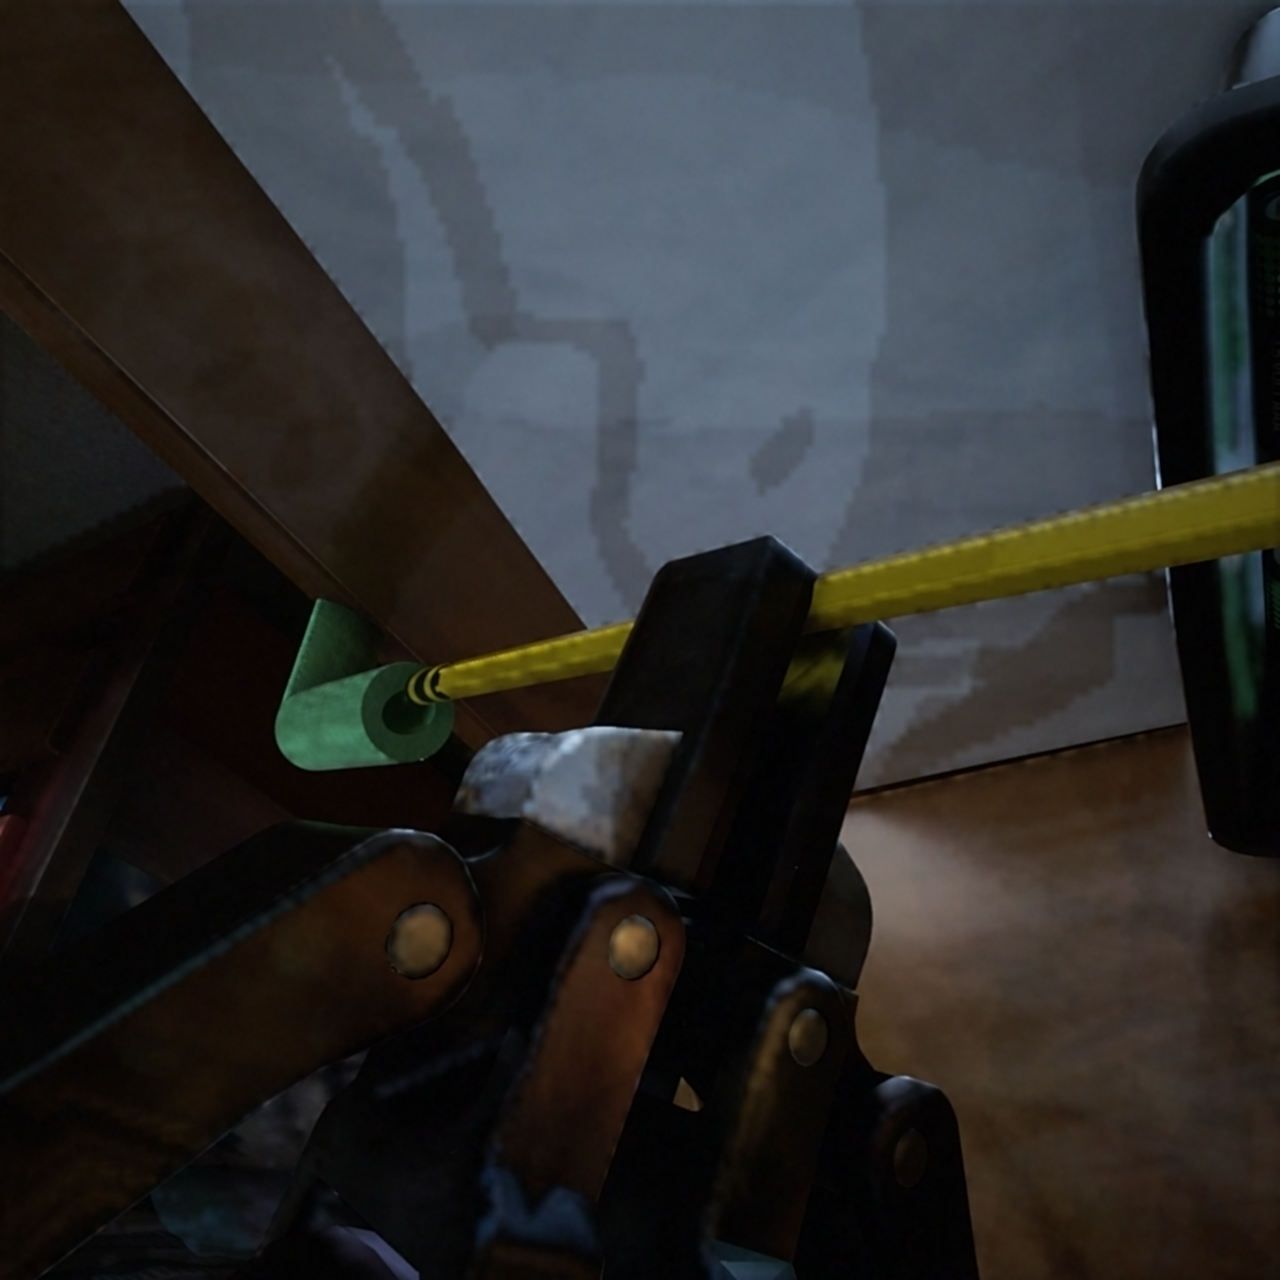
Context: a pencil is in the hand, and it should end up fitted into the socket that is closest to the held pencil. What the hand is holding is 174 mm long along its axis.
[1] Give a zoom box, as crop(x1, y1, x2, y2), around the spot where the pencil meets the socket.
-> crop(310, 590, 470, 750)
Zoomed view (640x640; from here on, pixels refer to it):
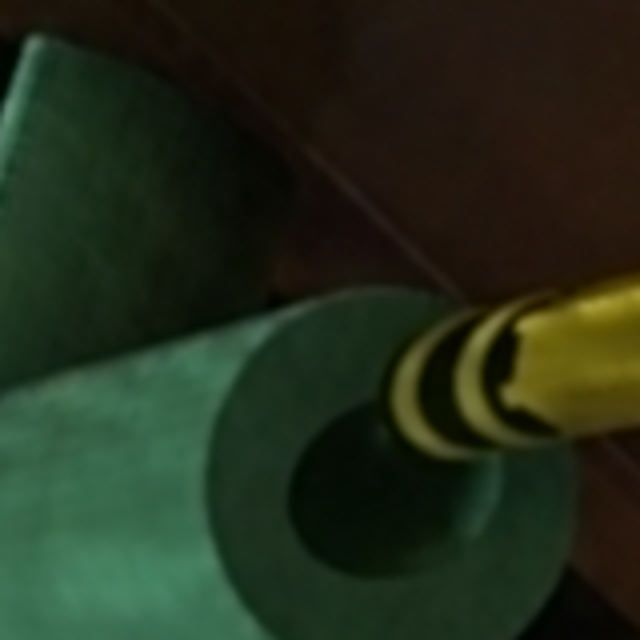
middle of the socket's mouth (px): [396, 486]
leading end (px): [450, 395]
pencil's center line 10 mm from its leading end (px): [549, 373]
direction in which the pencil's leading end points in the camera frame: [-0.59, 0.13, 0.79]
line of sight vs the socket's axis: 23°
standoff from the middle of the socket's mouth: 7.6 mm
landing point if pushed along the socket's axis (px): [385, 409]
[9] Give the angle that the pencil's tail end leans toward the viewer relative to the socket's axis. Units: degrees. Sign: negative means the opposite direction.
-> -1
